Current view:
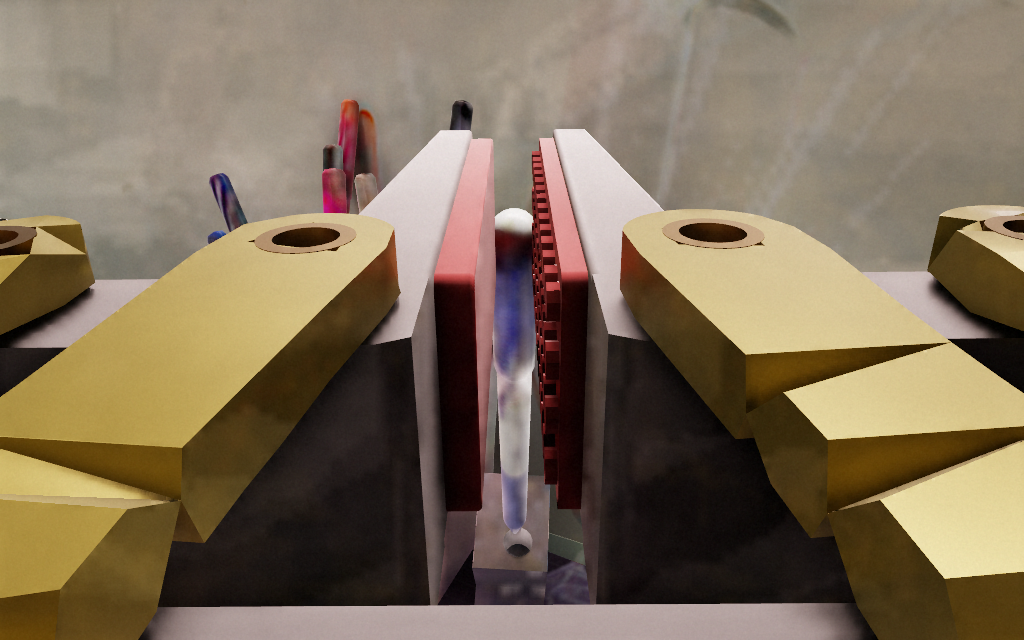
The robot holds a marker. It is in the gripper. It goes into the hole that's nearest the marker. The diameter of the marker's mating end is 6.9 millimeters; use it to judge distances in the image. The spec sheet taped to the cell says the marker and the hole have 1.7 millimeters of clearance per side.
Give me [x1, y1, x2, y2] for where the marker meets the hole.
[450, 480, 590, 620]
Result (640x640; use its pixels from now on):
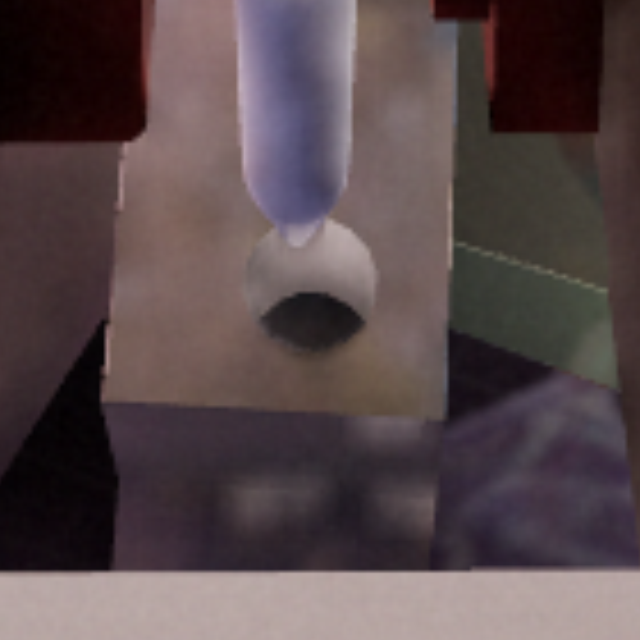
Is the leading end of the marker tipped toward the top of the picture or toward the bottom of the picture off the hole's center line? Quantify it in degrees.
Down, 1°
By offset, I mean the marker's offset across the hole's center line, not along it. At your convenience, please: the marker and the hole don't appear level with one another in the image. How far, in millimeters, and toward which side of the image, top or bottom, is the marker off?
Toward the bottom, 4.9 mm
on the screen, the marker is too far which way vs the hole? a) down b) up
a
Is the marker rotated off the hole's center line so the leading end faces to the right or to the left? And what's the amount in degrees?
0°
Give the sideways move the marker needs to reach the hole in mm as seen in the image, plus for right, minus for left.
+0.8 mm
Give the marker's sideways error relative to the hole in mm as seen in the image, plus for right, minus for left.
-0.8 mm
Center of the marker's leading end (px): [296, 235]
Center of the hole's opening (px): [310, 283]
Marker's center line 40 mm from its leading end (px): [295, 33]
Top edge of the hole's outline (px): [309, 216]
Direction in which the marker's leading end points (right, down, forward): [0.00, 0.54, 0.84]
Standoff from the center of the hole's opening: 30.7 mm
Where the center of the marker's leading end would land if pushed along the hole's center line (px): [299, 348]
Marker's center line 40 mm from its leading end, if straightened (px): [290, 44]
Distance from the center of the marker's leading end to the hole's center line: 5.0 mm
